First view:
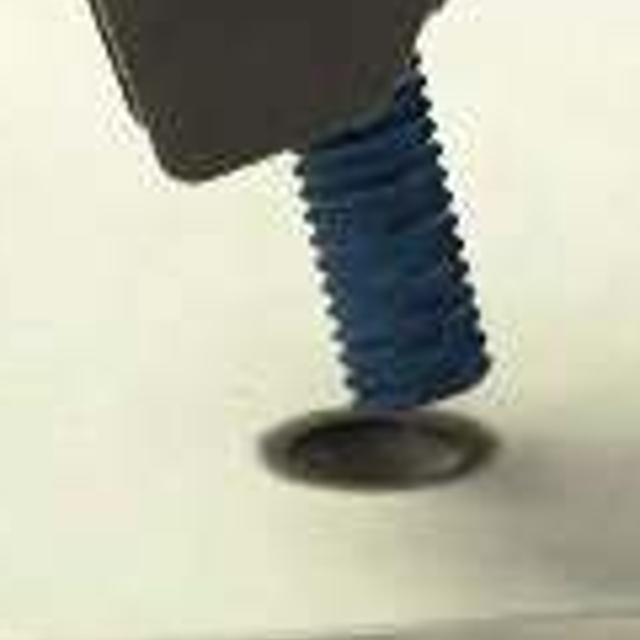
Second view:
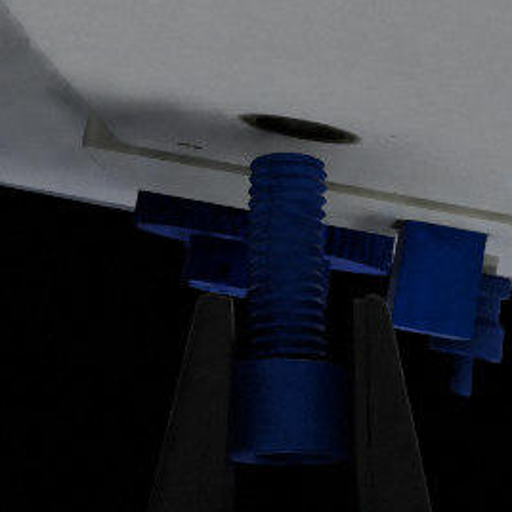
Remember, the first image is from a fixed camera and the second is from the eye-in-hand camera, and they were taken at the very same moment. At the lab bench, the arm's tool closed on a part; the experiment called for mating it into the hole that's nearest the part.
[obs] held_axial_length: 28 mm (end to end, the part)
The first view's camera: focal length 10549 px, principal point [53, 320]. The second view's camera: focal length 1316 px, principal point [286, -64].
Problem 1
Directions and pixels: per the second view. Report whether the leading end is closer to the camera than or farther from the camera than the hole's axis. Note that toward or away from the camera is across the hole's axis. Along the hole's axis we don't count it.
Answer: Farther
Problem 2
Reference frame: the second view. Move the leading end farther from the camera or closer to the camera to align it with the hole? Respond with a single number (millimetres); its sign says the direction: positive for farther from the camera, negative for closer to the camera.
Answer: -2.4
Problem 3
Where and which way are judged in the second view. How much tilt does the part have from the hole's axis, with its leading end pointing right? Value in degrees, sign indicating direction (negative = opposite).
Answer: -10
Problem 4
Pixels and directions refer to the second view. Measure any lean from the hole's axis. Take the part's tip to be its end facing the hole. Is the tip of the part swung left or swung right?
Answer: It's swung left.
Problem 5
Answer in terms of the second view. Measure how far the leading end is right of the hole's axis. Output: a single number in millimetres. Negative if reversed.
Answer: -0.5
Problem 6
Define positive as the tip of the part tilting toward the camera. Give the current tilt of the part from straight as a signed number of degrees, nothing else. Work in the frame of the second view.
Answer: -11
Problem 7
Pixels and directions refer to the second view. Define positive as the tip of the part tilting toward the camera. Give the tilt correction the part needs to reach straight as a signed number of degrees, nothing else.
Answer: 11
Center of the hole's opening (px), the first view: [376, 448]
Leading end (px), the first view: [422, 391]
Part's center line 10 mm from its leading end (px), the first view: [381, 209]
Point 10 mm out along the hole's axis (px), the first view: [374, 272]
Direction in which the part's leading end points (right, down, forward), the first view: [0.22, 0.95, 0.20]
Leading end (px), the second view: [288, 164]
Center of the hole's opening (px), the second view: [299, 129]
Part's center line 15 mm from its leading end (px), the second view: [288, 314]
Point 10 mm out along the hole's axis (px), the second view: [281, 228]
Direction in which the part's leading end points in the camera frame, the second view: [0.00, -0.88, 0.47]
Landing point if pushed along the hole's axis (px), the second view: [294, 131]
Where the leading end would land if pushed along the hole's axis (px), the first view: [422, 450]
